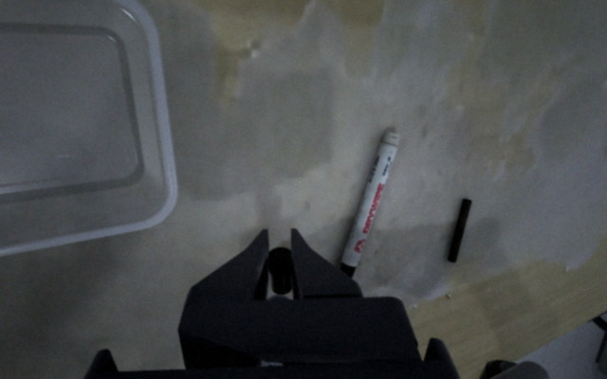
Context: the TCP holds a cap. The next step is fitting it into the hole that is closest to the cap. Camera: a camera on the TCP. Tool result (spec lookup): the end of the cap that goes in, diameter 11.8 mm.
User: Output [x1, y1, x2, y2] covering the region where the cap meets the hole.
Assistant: [220, 210, 330, 320]
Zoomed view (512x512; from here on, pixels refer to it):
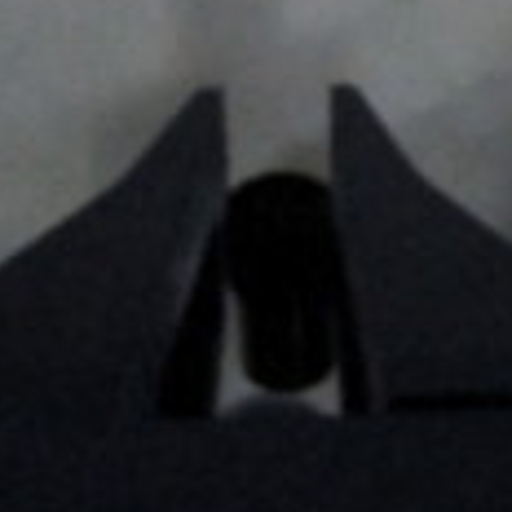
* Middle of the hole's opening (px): (277, 423)
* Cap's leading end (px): (288, 360)
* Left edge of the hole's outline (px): (228, 416)
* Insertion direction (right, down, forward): [-0.14, 0.96, 0.26]
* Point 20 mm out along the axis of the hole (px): (298, 276)
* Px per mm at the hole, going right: 8.1
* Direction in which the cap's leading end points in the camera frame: [0.01, 0.88, 0.48]
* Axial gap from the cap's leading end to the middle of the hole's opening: 9.7 mm
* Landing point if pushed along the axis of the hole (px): (278, 431)
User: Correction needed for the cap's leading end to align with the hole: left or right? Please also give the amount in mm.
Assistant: Left, 0.3 mm
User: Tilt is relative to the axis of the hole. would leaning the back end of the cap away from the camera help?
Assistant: yes
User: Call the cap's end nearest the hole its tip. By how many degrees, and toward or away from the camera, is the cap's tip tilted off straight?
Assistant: 14 degrees, away from the camera.
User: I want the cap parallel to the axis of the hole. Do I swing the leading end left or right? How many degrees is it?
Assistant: Left, 8°
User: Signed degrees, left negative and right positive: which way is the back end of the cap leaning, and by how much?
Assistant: -8°
